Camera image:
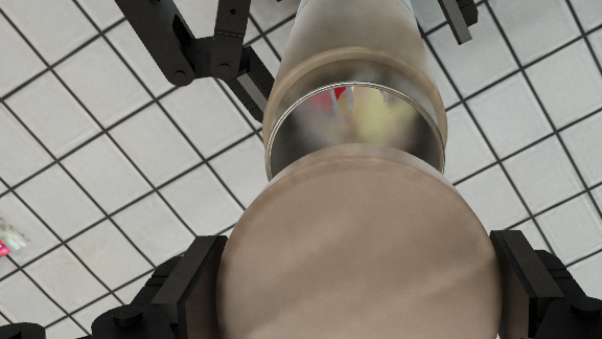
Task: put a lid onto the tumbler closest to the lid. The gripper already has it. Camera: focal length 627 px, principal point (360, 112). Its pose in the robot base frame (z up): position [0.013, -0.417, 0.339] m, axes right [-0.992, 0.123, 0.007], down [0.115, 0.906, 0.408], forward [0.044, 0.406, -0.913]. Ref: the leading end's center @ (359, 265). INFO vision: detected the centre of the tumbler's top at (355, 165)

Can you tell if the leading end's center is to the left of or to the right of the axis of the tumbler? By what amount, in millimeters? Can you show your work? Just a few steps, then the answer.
Leading end at (359, 265), tumbler at (355, 165)
Gap along the axis ≈ 40.0 mm
Pushed straight on, it lands at (359, 185)
Its miss has a component of 3.9 px right
Scale that way ≈ 3.18 px/mm
Offset = 3.9 / 3.18 = 1.2 mm
Answer: right, 1.2 mm
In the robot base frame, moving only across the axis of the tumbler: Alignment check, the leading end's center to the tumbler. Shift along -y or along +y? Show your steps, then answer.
Move right ≈ -1.2 mm, along [-0.99, 0.12, 0.00]
Move to the far side ≈ -7.5 mm, along [0.12, 0.99, 0.00]
y: -1.2 × 0.12 + -7.5 × 0.99 = -7.6 mm
Answer: -y
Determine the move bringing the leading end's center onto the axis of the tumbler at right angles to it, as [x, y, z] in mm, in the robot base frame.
[0.3, -7.6, 0.0]
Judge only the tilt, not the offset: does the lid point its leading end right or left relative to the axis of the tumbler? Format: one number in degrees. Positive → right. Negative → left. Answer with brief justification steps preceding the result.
Leading end at (359, 265)
20 mm back along its center line: (359, 292)
If it were straight, that would be at (360, 320)
The difference has a component of 1.0 px left
At about 4.38 px/mm, that's 1.0 / 4.38 = 0.2 mm
Its back end leans asin(0.2 / 20) = 1° that way, so its leading end points right
Answer: 1
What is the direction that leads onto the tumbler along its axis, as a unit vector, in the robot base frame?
[0.00, 0.00, -1.00]
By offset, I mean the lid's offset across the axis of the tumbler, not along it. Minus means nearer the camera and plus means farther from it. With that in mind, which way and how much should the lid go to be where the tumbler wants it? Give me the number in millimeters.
-7.5 mm
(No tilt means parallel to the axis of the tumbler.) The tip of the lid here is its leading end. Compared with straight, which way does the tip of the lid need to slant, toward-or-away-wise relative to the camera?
Toward the camera
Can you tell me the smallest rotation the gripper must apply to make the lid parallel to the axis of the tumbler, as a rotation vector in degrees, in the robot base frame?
[-20, 2, 0]
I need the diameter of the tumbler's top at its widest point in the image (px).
181 px
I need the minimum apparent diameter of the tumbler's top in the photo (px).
159 px
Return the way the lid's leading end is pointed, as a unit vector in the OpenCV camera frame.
[0.01, -0.07, 1.00]
